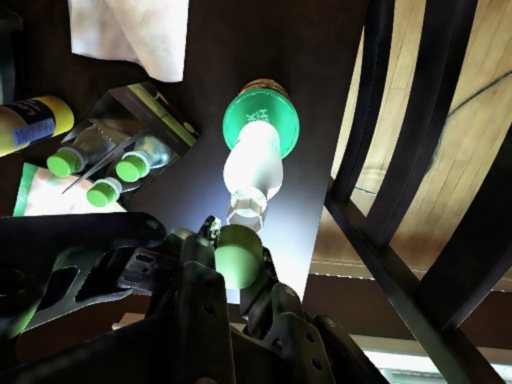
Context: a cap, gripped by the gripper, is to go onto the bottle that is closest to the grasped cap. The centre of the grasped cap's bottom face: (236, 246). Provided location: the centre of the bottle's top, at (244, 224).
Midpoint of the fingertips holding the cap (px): (231, 246)
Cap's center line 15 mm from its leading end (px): (232, 266)
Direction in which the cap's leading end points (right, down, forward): [0.05, -0.42, 0.91]
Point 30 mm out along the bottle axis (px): (238, 260)
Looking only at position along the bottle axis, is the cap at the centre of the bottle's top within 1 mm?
No
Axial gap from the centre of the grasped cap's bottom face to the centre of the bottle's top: 20.5 mm
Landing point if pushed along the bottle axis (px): (240, 223)
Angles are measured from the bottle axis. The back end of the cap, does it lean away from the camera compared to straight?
No
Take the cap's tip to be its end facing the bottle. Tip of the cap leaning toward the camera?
No
